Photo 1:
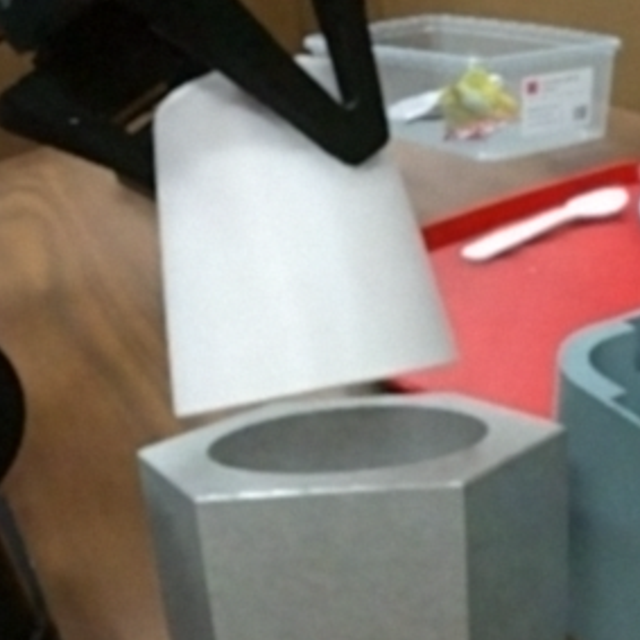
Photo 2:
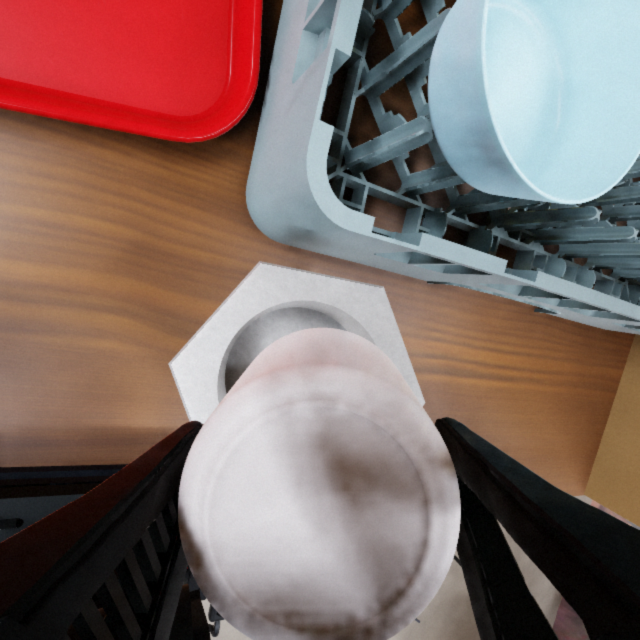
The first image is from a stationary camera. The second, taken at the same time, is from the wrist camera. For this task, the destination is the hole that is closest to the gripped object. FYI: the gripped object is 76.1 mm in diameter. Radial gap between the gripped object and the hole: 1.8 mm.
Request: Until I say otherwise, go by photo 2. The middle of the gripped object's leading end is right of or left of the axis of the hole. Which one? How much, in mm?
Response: right, 5.5 mm
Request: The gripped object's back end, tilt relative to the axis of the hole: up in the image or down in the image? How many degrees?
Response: down, 0.2°
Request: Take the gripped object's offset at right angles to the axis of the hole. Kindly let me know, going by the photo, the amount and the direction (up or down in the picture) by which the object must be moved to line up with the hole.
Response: Up, 11.7 mm
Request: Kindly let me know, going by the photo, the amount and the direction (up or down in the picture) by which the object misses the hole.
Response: Down, 11.7 mm
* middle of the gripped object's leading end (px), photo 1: (317, 388)
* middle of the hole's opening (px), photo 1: (347, 434)
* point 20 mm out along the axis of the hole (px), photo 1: (341, 365)
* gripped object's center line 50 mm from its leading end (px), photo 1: (282, 207)
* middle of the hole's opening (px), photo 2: (304, 384)
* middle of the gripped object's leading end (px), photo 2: (322, 416)
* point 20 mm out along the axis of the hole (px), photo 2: (310, 390)
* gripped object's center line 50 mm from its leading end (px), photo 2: (320, 455)
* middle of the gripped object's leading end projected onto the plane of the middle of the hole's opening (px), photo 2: (316, 409)
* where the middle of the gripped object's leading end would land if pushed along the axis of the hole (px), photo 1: (323, 445)
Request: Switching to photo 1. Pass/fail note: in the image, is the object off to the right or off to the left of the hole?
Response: Off to the left
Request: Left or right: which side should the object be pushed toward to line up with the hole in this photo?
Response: right
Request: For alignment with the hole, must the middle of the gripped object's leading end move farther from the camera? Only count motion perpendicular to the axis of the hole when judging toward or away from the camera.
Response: yes
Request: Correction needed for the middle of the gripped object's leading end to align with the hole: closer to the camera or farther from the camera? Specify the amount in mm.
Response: farther, 11.0 mm
